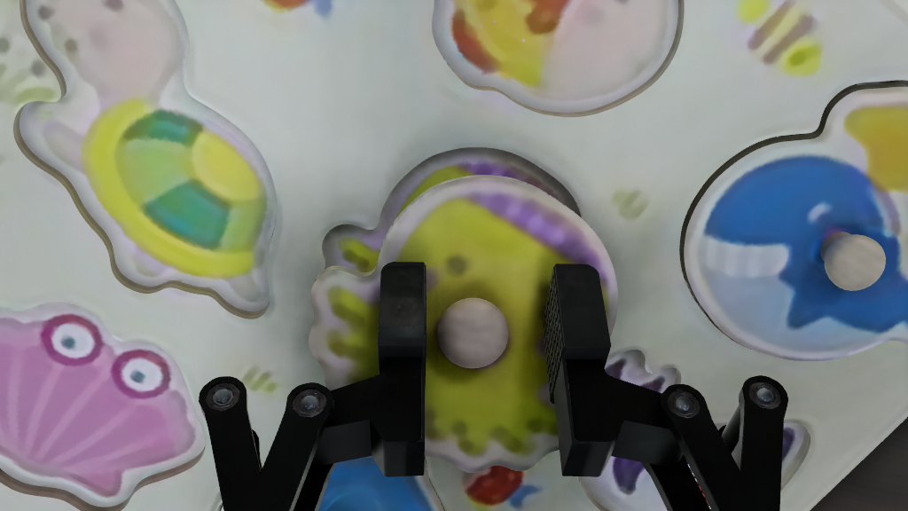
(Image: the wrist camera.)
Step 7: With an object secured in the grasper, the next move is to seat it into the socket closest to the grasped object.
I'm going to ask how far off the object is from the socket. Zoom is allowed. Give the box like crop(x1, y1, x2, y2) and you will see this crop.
crop(170, 30, 650, 510)
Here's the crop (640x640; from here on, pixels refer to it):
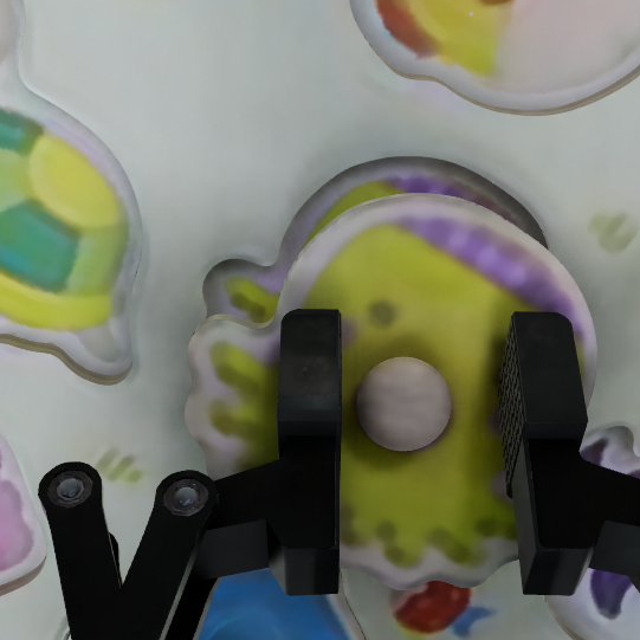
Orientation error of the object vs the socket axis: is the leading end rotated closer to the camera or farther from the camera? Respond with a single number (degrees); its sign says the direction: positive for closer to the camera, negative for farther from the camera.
-14
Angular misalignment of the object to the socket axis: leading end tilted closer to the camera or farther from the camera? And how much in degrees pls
14° farther
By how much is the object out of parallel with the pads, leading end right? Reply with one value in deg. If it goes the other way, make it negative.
0
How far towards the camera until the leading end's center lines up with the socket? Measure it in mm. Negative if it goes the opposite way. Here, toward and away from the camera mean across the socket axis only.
-3.4
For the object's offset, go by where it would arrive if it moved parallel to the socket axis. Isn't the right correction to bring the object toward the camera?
No
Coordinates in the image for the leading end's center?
(396, 401)
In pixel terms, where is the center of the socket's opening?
(386, 331)
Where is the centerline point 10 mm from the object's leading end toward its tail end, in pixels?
(400, 422)
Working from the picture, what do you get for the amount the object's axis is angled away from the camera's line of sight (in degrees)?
17
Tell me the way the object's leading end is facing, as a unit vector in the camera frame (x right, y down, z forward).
[-0.05, -0.20, 0.98]
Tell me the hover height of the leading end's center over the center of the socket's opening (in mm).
29.1
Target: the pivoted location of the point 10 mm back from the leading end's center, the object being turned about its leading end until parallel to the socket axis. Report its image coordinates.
(404, 437)
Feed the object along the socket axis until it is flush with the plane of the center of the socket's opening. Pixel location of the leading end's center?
(377, 314)
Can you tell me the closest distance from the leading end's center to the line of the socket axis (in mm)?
3.6
